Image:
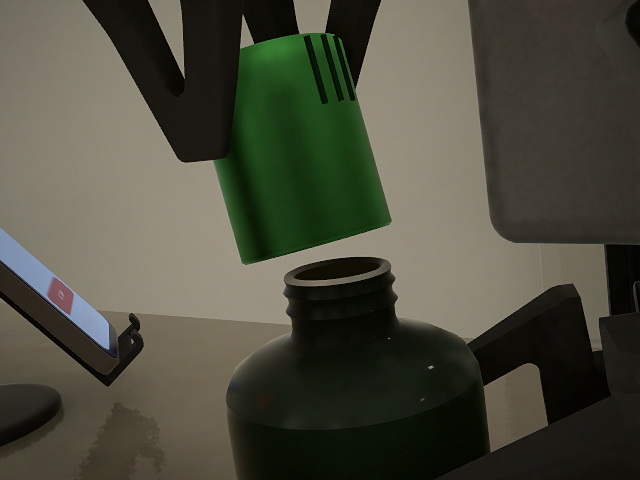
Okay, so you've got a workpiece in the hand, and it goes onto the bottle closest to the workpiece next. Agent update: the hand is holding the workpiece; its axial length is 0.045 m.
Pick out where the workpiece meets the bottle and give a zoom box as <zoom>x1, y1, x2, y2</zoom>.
<zoom>190, 50, 510, 370</zoom>
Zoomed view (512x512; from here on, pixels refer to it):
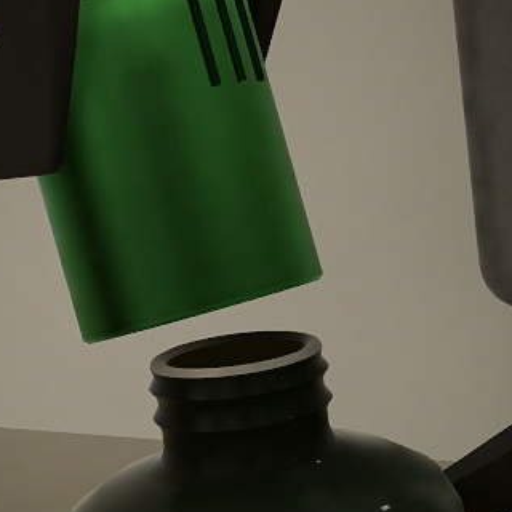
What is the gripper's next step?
Tilt the workpiece's rear end 7.9 degrees to the right and 8.4 degrees nearer to the camera, pivoting on its bottom. Shift the workpiece 3.7 mm to the right and 4.2 mm nearer to the camera. Then push it straight on.
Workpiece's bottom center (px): (204, 310)
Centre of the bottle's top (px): (234, 348)
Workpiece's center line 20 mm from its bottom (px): (167, 180)
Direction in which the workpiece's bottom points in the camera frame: [0.27, 0.96, 0.02]
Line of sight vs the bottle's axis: 78.3 degrees
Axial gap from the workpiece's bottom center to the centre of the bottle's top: 5.4 mm
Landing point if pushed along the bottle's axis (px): (209, 346)
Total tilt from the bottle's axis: 11.5 degrees
